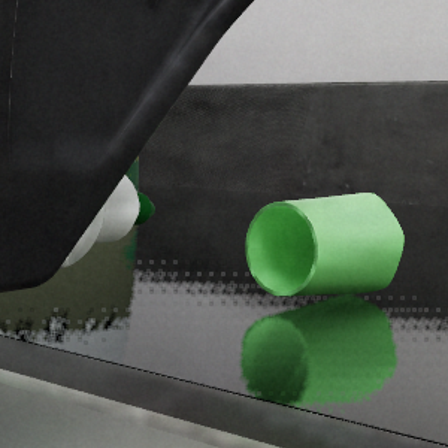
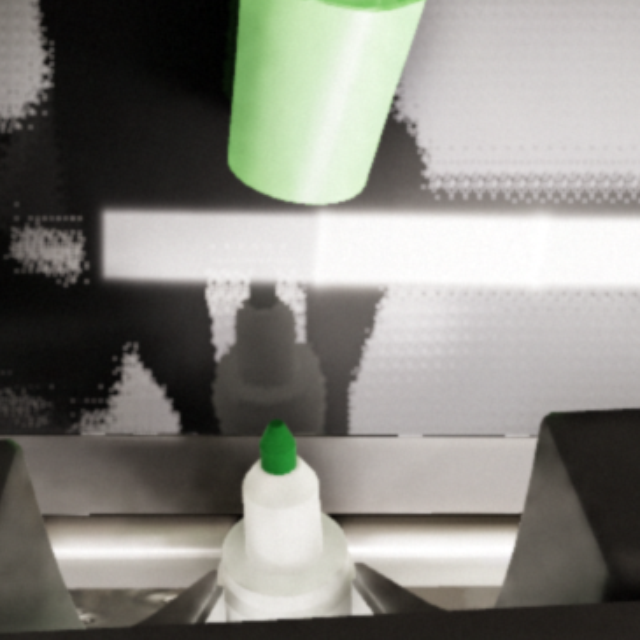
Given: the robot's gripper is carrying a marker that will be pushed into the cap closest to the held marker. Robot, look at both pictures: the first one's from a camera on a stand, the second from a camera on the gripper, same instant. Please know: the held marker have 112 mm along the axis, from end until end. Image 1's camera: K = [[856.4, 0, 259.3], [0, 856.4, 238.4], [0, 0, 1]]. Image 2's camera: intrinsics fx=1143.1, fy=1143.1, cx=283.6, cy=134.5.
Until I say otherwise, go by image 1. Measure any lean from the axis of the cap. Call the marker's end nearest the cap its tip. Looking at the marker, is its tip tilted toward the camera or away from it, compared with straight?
away

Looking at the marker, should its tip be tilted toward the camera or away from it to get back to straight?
toward

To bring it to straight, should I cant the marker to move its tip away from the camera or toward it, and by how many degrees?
Tip toward the camera, 13°

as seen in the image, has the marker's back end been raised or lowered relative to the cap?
it's been raised.

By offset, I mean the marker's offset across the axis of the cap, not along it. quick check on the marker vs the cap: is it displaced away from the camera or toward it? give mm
toward the camera, 3 mm

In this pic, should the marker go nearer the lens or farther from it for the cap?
Farther

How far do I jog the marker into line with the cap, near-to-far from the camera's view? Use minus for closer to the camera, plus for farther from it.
+3 mm

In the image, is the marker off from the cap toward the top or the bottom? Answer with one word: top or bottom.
top

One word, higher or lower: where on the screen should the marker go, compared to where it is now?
lower
